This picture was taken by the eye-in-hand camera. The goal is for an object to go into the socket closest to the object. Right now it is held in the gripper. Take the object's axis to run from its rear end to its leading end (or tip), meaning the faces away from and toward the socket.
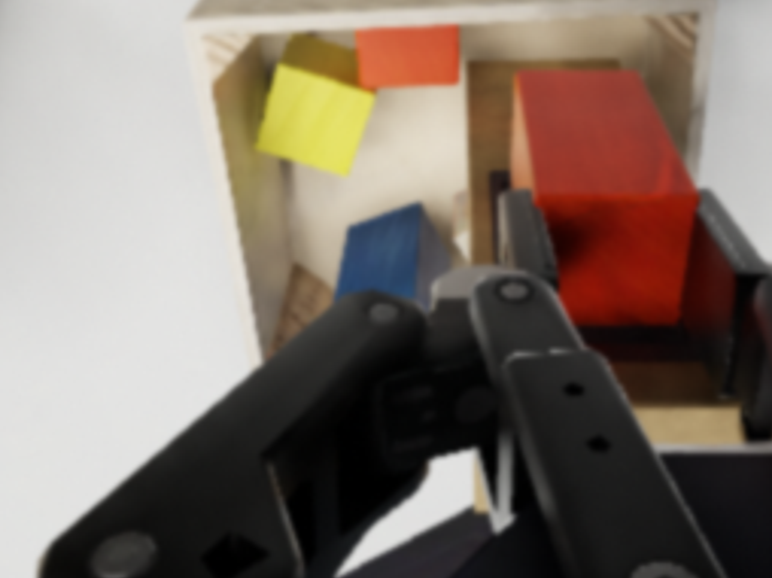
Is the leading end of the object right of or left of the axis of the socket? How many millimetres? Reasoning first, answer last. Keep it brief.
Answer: Leading end at (584, 243), socket at (580, 250)
Gap along the axis ≈ 0.7 mm
Pushed straight in, it lands at (584, 246)
Its miss has a component of 3.8 px right
Scale that way ≈ 4.71 px/mm
Offset = 3.8 / 4.71 = 0.8 mm
So: 0.8 mm right
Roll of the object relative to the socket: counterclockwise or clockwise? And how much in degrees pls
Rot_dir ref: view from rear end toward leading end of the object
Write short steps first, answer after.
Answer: Across its leading end, its midline runs from (518, 243) to (651, 243)
Matched to the socket, that would run from (518, 242) to (651, 243)
So it's rolled about 0°
So: 0°
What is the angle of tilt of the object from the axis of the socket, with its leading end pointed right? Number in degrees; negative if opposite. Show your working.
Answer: Leading end at (584, 243)
20 mm back along its center line: (592, 161)
If it were straight, that would be at (590, 162)
The difference has a component of 2.1 px right
At about 4.96 px/mm, that's 2.1 / 4.96 = 0.4 mm
Its rear end leans asin(0.4 / 20) = 1° that way, so its leading end points left
So: -1
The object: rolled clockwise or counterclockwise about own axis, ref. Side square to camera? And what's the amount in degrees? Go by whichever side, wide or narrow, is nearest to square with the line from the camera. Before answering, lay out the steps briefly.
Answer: Across its leading end, its midline runs from (518, 243) to (651, 243)
Square to the camera, that would run from (518, 236) to (652, 250)
So it's rolled about 10° counterclockwise
So: 10° counterclockwise
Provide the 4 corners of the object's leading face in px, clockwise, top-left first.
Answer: (510, 178), (627, 178), (681, 327), (528, 327)
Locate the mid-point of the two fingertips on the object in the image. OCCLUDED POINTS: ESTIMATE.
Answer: (602, 233)
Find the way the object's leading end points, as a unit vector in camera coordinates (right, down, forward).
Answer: [0.00, 0.88, 0.48]
